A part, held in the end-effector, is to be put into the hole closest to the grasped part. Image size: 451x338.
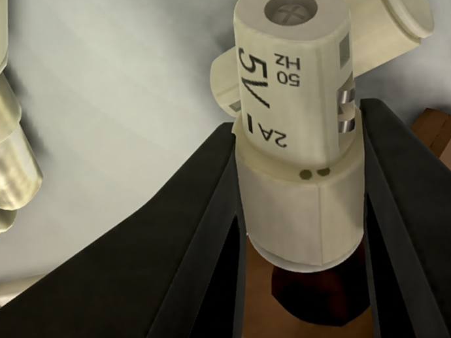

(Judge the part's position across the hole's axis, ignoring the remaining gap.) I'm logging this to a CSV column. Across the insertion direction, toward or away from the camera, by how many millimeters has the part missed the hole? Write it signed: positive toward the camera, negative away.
11.0
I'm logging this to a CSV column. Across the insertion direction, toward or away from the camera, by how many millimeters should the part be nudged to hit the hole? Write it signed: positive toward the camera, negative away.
-11.0
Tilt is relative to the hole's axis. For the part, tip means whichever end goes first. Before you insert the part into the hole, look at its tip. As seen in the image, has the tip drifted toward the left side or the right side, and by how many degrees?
The left side, 7 degrees
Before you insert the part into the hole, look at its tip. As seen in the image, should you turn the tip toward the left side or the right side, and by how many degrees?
The right side, 7 degrees
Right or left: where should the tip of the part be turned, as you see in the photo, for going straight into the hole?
right
